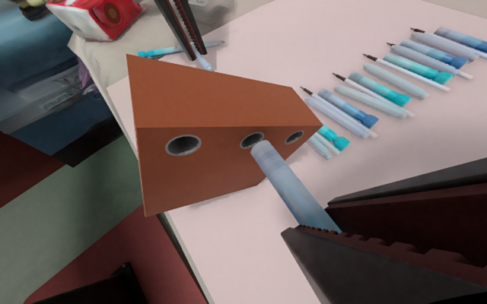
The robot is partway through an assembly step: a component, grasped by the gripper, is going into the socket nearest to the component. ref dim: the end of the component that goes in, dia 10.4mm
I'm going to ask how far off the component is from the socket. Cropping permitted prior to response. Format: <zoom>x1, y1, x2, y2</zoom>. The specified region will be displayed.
<zoom>190, 70, 350, 230</zoom>
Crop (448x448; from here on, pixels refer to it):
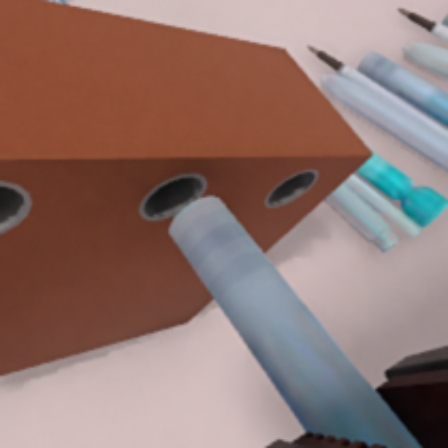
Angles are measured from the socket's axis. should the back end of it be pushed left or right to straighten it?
left
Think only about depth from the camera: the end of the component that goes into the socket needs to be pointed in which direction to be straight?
Toward the camera
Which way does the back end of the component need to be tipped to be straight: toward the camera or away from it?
The back end needs to be tipped away from the camera.
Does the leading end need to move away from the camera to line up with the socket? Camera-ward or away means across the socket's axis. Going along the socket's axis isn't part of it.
Yes
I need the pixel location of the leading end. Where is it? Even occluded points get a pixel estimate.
[195, 218]
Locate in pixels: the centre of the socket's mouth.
[173, 198]
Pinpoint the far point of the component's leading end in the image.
[202, 230]
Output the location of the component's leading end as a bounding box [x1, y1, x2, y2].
[169, 195, 221, 239]
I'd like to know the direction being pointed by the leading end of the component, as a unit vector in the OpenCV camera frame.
[-0.48, -0.72, 0.50]
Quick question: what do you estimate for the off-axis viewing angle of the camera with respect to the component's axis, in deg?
62°
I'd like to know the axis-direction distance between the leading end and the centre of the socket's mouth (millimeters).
6.4 mm
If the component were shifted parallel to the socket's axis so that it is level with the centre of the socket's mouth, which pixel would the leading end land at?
[179, 189]
